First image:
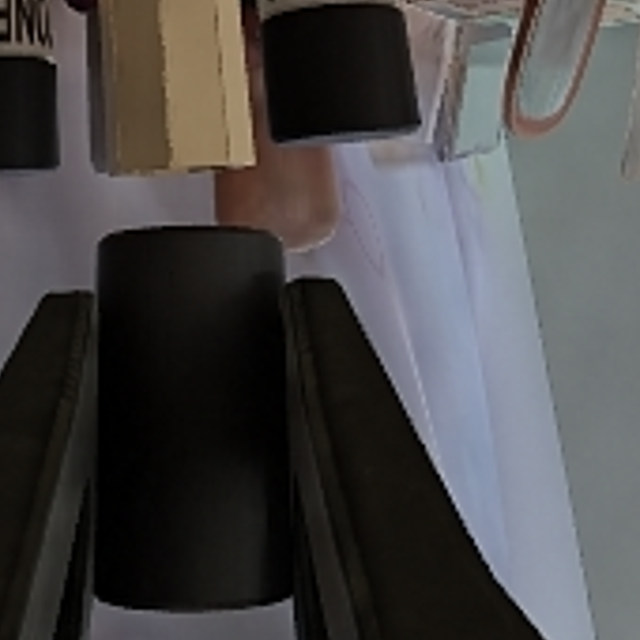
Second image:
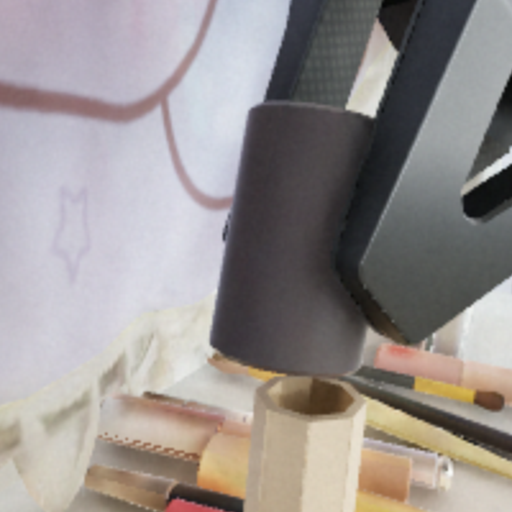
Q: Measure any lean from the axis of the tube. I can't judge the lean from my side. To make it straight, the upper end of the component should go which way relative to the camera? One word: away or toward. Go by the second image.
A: toward

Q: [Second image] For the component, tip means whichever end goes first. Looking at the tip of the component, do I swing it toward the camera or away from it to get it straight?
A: Away

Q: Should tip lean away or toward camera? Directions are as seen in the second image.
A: away

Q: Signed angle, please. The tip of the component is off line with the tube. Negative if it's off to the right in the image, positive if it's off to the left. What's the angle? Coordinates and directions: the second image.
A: 3°

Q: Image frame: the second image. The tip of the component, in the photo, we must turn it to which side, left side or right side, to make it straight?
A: right

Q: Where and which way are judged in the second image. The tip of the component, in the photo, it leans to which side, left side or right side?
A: left

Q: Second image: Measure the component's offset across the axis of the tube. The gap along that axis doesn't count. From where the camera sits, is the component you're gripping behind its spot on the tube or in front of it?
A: In front

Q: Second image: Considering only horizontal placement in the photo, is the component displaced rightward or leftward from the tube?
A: It's displaced leftward.

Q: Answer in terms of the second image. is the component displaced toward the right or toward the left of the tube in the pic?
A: toward the left

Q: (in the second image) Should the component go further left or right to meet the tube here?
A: right
